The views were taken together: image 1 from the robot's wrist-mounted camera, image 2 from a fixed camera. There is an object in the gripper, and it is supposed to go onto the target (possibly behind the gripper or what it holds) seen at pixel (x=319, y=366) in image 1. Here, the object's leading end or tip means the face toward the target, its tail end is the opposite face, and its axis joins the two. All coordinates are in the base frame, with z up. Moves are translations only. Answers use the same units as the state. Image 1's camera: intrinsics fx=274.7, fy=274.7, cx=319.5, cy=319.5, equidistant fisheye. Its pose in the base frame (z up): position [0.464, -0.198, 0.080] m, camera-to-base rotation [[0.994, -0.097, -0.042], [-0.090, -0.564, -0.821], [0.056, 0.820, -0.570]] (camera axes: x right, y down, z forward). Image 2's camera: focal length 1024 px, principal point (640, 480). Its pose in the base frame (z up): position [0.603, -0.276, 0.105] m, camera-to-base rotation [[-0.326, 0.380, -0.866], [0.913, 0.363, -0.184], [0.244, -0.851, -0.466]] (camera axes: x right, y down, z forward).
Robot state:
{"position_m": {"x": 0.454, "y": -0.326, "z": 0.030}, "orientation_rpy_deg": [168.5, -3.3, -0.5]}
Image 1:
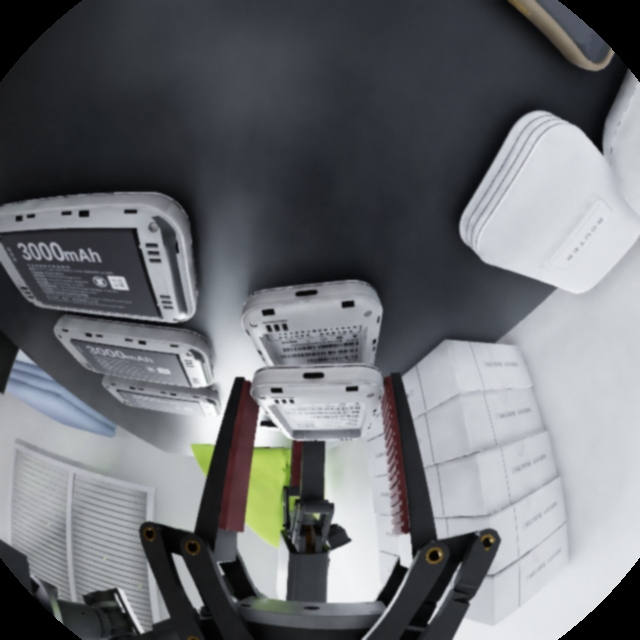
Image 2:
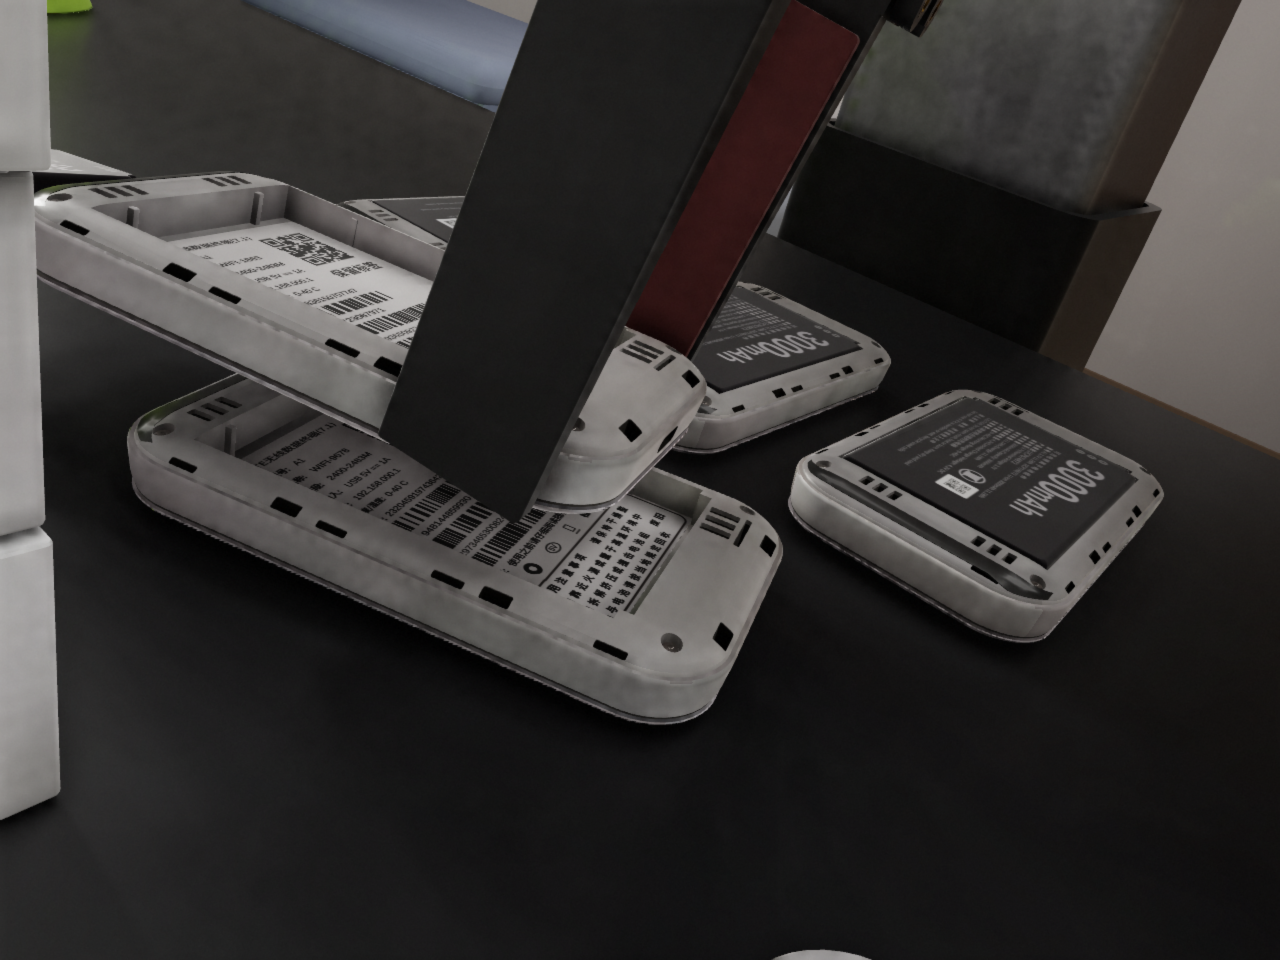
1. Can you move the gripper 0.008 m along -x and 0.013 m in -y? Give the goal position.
{"x": 0.446, "y": -0.339, "z": 0.030}
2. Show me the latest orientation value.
[168.5, -3.3, -0.5]
